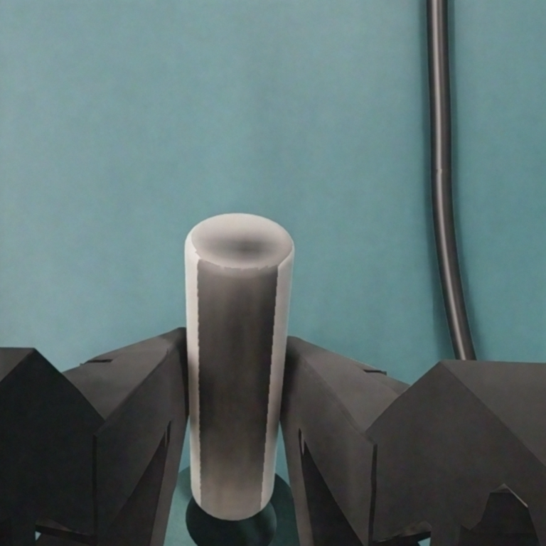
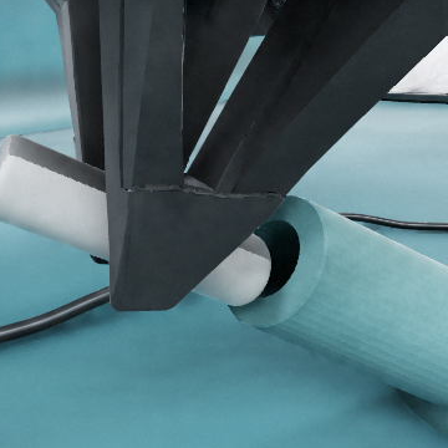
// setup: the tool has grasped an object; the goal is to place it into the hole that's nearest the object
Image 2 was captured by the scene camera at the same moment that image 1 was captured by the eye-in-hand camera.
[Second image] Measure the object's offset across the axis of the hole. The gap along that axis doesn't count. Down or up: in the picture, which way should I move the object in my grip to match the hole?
up

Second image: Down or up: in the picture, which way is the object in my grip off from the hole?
down

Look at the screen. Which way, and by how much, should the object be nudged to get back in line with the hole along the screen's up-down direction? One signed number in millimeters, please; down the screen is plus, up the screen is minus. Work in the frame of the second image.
-4.5 mm

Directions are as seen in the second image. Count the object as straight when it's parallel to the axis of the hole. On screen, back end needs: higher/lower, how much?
Higher, 2°

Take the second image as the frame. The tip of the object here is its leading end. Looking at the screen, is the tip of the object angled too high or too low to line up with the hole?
Too high

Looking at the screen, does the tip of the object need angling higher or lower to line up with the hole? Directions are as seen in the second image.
Lower

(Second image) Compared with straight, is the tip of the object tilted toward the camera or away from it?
The tip is tilted 6° away from the camera.

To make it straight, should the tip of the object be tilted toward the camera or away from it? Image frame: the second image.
The tip should be tilted 6° toward the camera.

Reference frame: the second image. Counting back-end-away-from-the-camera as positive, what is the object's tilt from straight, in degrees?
-6 degrees
